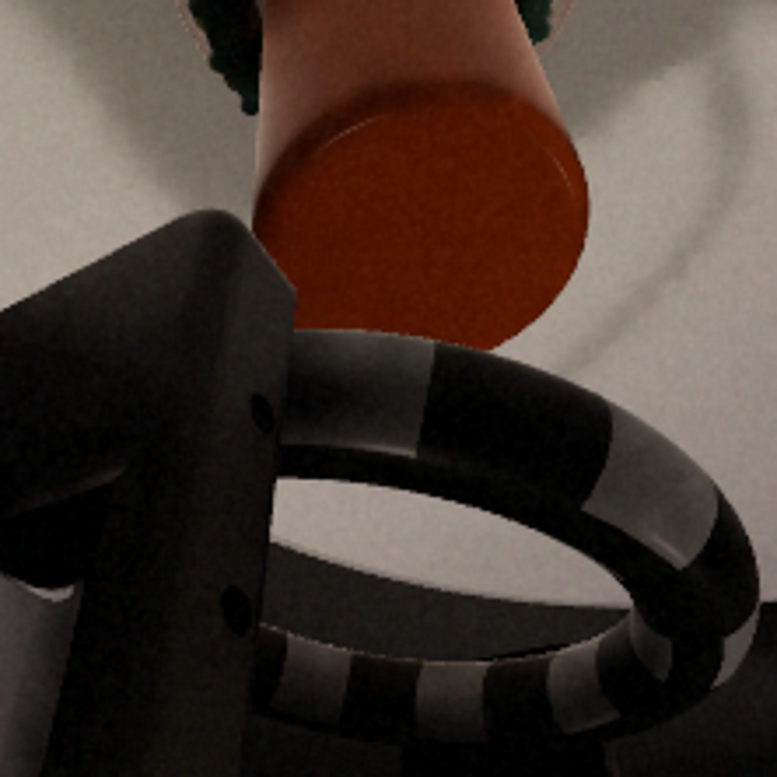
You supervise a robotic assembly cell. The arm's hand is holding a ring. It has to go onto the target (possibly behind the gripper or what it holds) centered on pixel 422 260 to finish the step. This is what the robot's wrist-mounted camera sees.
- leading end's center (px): (382, 548)
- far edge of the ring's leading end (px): (410, 672)
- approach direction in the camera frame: [-0.04, -0.79, 0.61]
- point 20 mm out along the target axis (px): (442, 380)
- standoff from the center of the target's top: 39.9 mm
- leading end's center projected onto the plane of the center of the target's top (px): (357, 267)
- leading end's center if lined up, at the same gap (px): (468, 539)
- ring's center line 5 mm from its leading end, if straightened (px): (386, 596)

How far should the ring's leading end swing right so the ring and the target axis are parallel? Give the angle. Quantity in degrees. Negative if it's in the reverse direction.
-13

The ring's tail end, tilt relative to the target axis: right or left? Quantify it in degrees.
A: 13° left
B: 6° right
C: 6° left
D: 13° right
A

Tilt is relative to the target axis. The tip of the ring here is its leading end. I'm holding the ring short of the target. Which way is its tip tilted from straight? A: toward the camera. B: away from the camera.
A

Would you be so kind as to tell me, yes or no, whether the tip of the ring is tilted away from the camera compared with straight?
No
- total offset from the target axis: 7.7 mm
